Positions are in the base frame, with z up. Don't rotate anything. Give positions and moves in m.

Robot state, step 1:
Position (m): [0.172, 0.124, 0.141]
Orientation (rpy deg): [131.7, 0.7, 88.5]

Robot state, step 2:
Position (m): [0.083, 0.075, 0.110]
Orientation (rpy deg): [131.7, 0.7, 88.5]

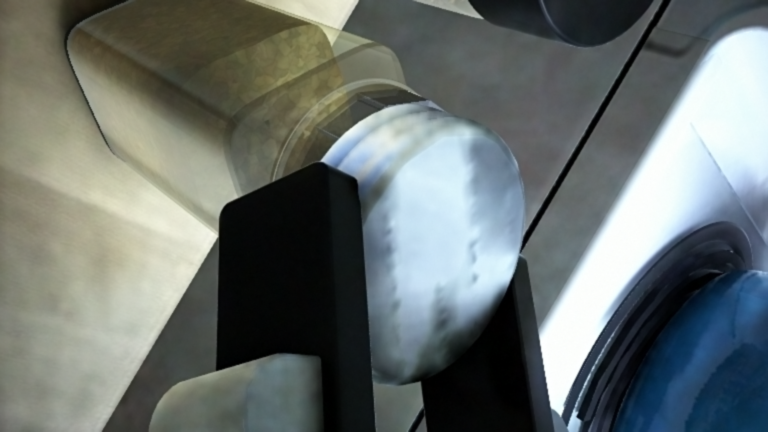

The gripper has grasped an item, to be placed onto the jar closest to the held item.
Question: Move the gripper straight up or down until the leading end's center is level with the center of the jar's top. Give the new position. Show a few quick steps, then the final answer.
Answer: Now at [0.083, 0.075, 0.110]
Move by [0.000, 0.000, -0.011]
x: 0.083 + 0.000 = 0.083
y: 0.075 + 0.000 = 0.075
z: 0.110 - 0.011 = 0.099
So: [0.083, 0.075, 0.099]
